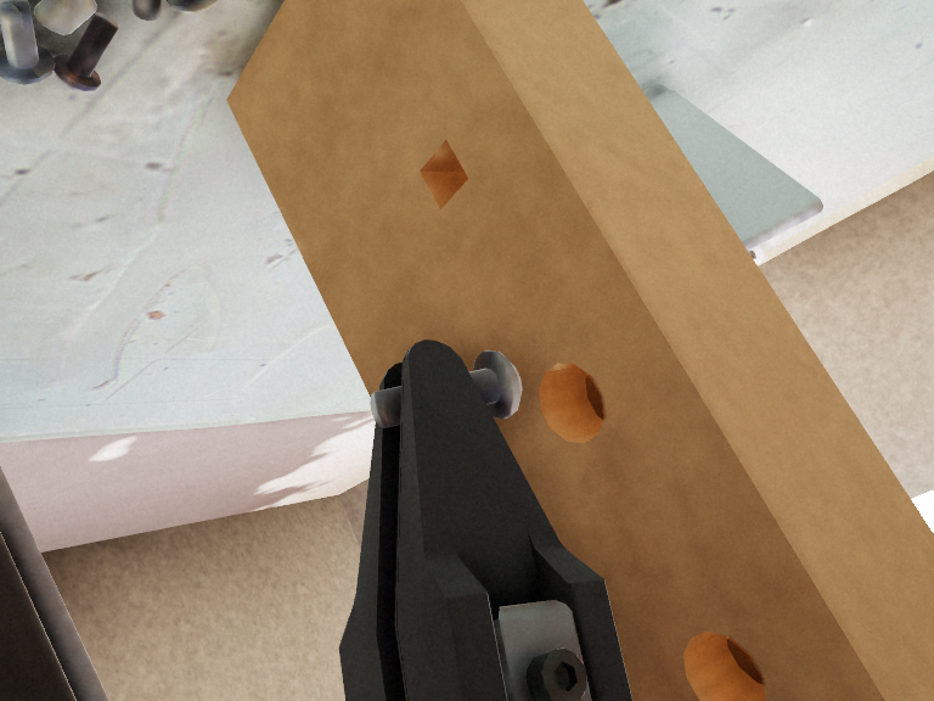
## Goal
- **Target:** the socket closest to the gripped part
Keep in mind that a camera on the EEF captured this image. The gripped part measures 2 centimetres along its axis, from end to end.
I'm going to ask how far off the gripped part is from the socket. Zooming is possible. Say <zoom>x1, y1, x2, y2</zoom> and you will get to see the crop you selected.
<zoom>320, 220, 700, 600</zoom>
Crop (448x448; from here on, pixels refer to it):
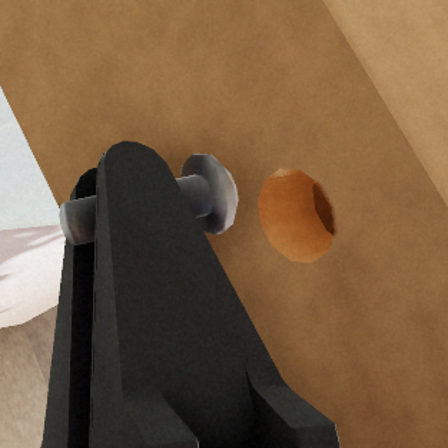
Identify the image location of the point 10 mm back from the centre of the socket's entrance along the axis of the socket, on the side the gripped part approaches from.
(243, 229)
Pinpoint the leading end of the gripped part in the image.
(221, 190)
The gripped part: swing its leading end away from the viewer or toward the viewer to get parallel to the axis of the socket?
away
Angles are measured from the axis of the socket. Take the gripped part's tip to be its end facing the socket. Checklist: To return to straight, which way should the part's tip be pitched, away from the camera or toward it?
The tip should be pitched 12° away from the camera.
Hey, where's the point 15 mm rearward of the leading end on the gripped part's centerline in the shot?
(111, 214)
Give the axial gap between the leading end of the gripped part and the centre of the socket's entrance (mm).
13 mm
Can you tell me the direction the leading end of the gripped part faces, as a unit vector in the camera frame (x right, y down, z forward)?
[0.82, -0.16, 0.55]
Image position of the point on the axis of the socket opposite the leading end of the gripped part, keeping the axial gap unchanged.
(229, 233)
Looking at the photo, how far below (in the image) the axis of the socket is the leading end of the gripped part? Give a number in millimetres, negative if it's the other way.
-5
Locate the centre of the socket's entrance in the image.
(295, 215)
